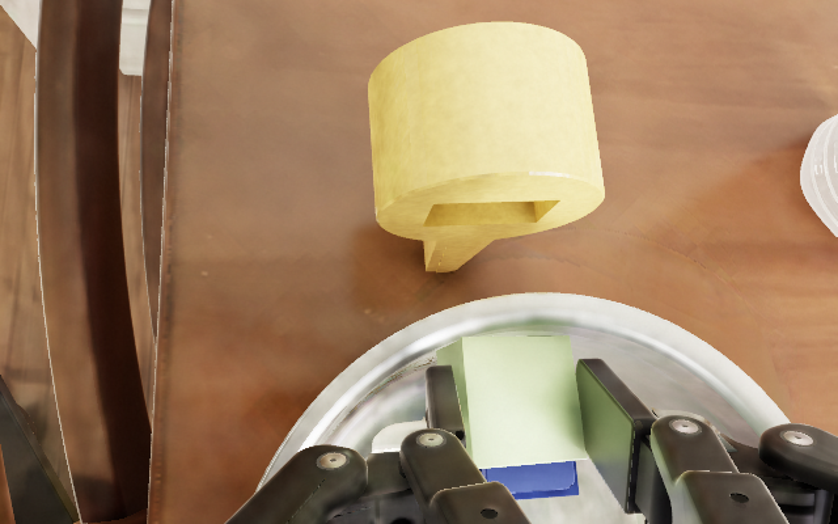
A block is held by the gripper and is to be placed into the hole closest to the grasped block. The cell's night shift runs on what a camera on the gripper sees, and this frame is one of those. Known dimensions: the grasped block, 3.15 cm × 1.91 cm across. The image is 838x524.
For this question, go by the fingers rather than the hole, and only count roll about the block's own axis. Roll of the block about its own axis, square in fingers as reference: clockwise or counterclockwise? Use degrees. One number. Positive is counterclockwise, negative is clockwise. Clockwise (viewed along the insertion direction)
-16
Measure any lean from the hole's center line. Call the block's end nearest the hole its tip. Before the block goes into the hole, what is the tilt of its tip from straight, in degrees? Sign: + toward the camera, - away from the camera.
-4°
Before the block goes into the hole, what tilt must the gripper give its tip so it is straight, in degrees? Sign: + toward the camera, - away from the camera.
+4°
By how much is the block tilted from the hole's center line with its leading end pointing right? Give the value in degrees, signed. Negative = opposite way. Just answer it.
0
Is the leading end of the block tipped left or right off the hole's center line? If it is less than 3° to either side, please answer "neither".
neither
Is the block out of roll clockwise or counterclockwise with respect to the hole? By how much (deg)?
11° clockwise
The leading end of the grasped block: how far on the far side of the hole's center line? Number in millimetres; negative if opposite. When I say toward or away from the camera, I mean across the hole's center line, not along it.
+12.7
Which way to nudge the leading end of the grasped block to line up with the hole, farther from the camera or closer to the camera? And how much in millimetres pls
12.7 mm closer
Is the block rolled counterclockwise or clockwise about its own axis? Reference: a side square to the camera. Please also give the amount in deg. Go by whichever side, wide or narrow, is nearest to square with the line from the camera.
27° clockwise
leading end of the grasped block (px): (501, 342)
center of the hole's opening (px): (488, 214)
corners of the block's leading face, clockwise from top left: (435, 349), (461, 336), (570, 335), (535, 347)
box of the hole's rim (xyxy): [422, 200, 561, 226]
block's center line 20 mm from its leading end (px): (509, 417)
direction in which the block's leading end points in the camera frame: [-0.07, -0.96, 0.29]
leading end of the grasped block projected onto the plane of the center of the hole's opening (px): (489, 226)
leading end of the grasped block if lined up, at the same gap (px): (501, 338)
